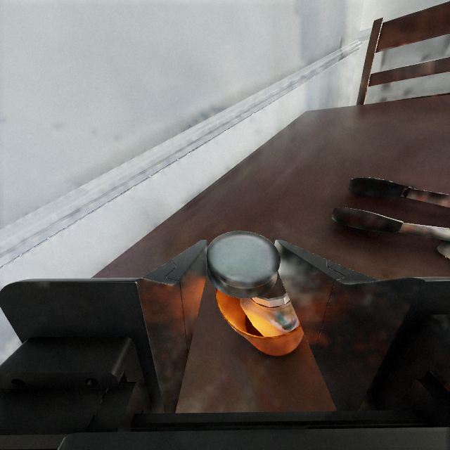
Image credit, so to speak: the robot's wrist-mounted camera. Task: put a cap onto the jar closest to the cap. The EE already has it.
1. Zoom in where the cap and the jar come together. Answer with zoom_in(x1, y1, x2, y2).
zoom_in(160, 200, 350, 390)
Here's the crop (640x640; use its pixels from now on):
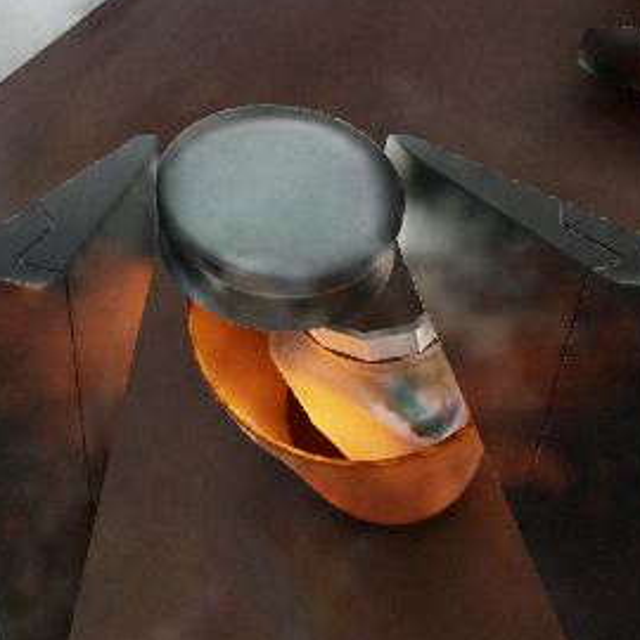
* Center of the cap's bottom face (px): (273, 227)
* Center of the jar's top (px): (364, 251)
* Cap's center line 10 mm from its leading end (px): (277, 187)
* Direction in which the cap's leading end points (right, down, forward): [-0.01, 0.83, 0.56]
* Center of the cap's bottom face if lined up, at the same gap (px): (353, 197)
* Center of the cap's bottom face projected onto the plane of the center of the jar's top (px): (292, 278)
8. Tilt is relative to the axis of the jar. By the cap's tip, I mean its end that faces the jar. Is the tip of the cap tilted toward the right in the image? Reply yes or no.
no
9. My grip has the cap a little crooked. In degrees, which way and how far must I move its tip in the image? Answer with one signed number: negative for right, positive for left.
-17°
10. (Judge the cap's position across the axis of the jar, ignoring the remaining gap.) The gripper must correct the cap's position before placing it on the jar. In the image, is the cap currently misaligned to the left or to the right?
To the left
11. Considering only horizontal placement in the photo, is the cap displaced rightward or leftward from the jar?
It's displaced leftward.
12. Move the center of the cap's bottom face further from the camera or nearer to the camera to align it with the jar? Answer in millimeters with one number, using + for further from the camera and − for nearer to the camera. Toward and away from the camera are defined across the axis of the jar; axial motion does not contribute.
+1.9
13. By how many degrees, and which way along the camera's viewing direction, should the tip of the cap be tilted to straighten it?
6° away from the camera
